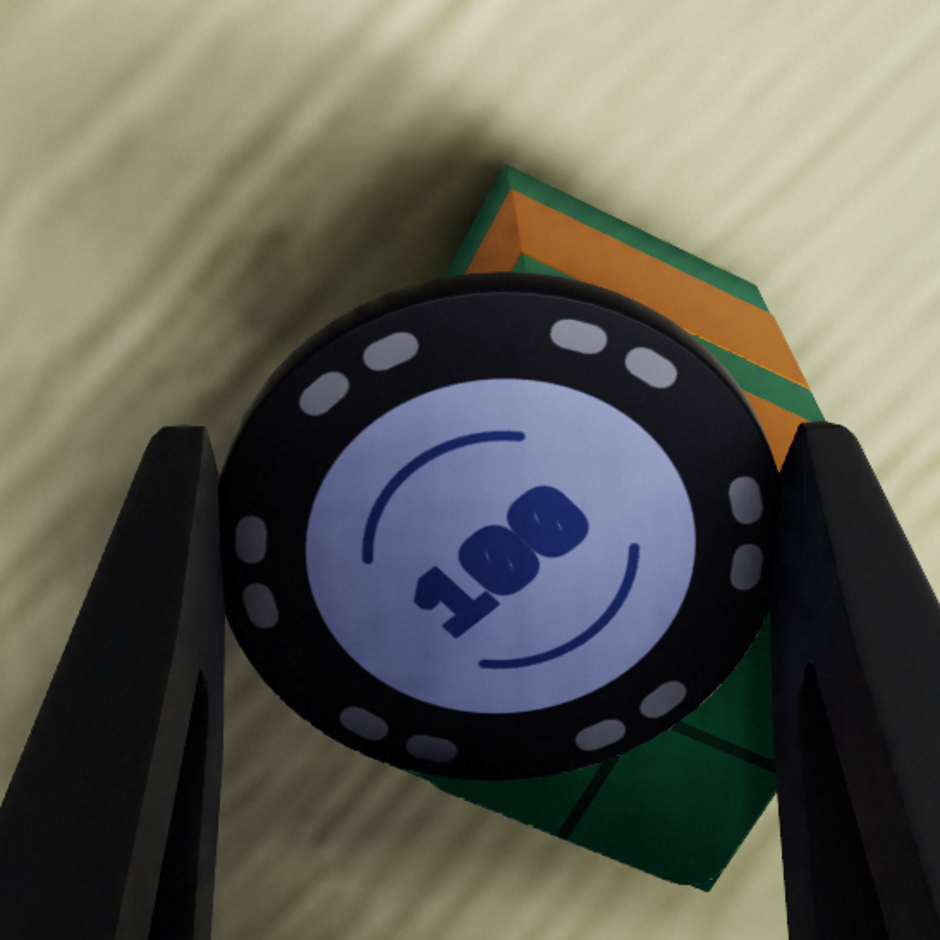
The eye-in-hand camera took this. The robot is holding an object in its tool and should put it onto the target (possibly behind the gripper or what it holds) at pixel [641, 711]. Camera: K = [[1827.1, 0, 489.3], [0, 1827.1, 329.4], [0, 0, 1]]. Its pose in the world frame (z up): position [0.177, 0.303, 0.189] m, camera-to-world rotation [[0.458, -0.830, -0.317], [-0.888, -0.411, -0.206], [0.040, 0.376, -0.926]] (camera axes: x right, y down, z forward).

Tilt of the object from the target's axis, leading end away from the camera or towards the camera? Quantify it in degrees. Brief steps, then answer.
Leading end at [498, 528]
10 mm back along its center line: [504, 607]
If it were straight, that would be at [505, 600]
The difference has a component of 6.0 px away from the camera
At about 13.19 px/mm, that's 6.0 / 13.19 = 0.5 mm
Its tail end leans asin(0.5 / 10) = 3° that way, so its leading end points towards the camera
=> towards, 3 deg

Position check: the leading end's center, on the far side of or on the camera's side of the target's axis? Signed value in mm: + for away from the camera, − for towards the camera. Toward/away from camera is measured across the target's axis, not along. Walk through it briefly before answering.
Leading end at [498, 528], target at [641, 711]
Gap along the axis ≈ 1.4 mm
Pushed straight on, it lands at [497, 519]
Its miss has a component of 211.3 px towards the camera
Scale that way ≈ 11.77 px/mm
Offset = 211.3 / 11.77 = 18.0 mm
=> -18.0

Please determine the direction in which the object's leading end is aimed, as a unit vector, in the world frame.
[0.04, 0.02, -1.00]

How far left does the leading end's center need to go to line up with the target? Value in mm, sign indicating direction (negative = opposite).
-8.3

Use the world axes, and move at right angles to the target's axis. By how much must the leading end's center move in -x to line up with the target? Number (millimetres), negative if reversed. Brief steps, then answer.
Move right ≈ 8.3 mm, along [0.59, -0.81, 0.00]
Move away from the camera ≈ 18.0 mm, along [-0.81, -0.59, 0.00]
x: 8.3 × 0.59 + 18.0 × -0.81 = -9.7 mm
=> 9.7
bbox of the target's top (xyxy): [404, 500, 884, 902]
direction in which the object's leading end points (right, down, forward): [-0.04, -0.42, 0.91]
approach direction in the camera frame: [-0.04, -0.38, 0.93]
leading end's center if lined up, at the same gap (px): [644, 721]
